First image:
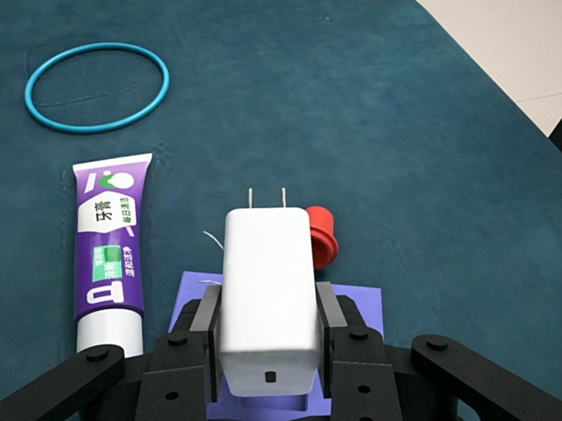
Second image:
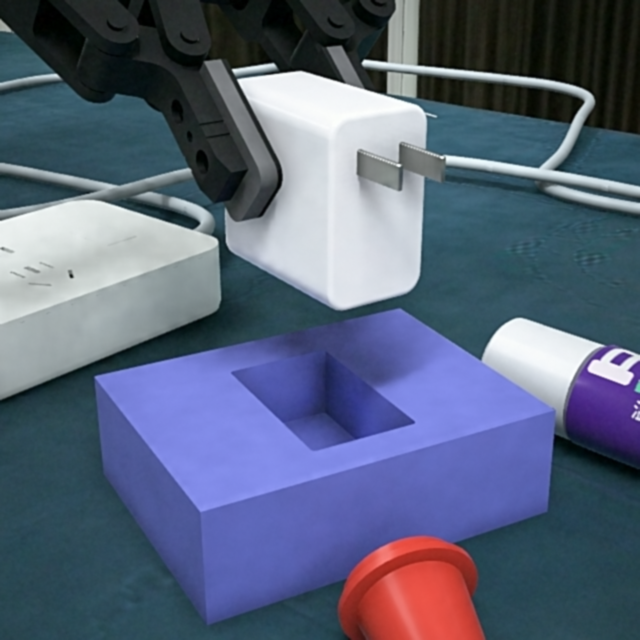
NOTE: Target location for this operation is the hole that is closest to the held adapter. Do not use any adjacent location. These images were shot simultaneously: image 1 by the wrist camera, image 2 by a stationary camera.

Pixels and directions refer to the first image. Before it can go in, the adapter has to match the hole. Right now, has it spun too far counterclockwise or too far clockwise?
counterclockwise

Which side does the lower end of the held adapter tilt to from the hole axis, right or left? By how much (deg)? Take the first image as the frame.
0.9° right

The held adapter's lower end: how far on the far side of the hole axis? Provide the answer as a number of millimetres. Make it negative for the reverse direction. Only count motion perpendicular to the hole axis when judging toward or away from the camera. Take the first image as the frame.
-4.2

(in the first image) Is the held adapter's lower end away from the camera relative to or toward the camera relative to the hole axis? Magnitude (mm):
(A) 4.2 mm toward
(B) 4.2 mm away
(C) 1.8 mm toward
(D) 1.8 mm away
A

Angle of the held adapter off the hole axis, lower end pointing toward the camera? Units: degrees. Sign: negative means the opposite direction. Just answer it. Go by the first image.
+0.3
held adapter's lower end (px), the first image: (270, 330)
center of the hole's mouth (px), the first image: (277, 349)
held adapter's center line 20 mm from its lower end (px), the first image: (269, 310)
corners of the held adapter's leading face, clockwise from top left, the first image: (239, 275), (298, 274), (306, 395), (236, 397)
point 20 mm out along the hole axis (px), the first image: (277, 333)
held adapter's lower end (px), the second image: (319, 273)
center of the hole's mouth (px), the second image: (318, 396)
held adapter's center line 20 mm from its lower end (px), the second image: (320, 202)
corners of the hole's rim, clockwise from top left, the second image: (229, 371), (324, 349), (417, 423), (312, 451)
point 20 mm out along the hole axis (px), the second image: (318, 330)
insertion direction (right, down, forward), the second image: [0.01, 0.92, 0.40]
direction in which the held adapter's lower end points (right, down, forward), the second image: [-0.01, 0.92, 0.40]
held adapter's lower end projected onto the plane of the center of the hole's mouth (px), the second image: (320, 387)
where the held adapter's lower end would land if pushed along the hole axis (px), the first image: (270, 358)

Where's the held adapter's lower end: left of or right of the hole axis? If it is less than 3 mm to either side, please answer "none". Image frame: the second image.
none
